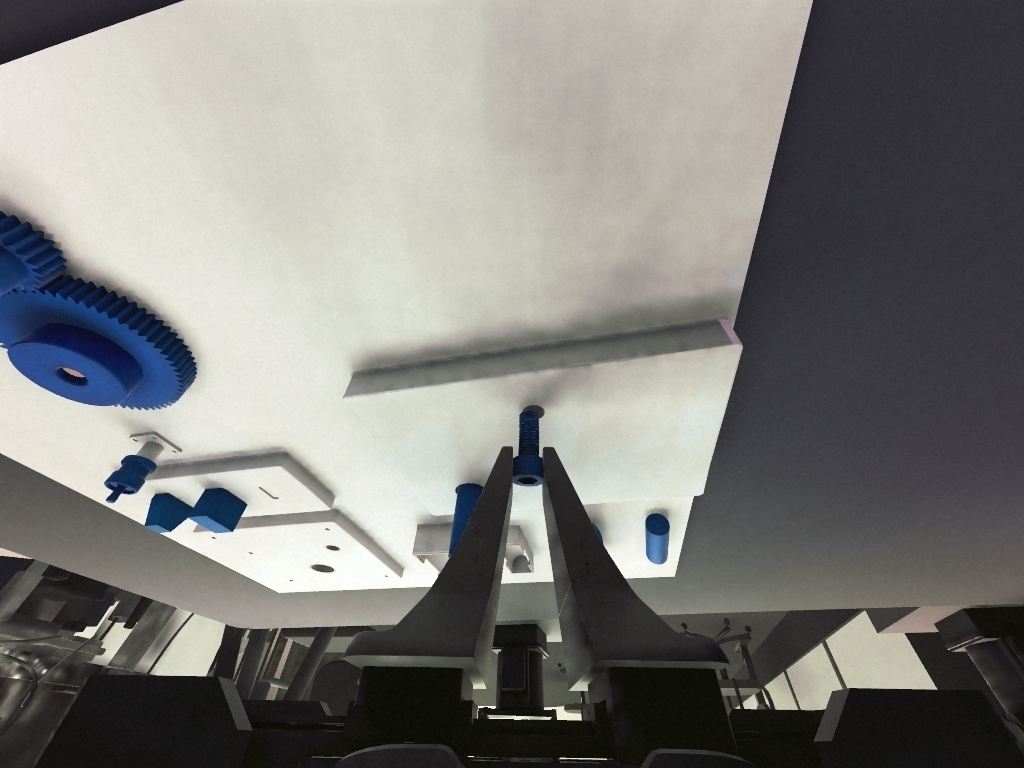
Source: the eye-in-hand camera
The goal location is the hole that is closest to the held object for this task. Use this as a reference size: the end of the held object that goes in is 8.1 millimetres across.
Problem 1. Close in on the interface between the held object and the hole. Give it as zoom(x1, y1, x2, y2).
zoom(480, 380, 590, 490)
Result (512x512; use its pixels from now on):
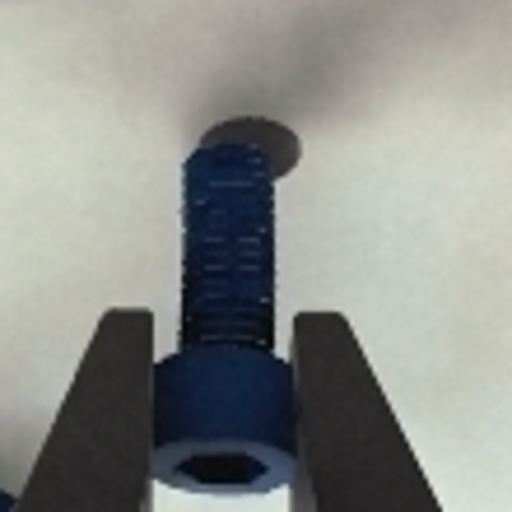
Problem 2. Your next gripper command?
Swing the held object's rear end 9° closer to the camera, pivoting on its leading end. Move the held object 2 mm right. Then guide it straight in.
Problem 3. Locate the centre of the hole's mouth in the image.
[249, 152]
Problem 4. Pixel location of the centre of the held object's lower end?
[228, 162]
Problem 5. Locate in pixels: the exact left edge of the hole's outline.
[198, 152]
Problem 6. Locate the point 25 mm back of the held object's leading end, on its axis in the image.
[222, 432]
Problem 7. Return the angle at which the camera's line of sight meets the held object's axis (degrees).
59°
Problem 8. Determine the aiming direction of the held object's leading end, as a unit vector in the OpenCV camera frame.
[0.04, -0.82, 0.57]
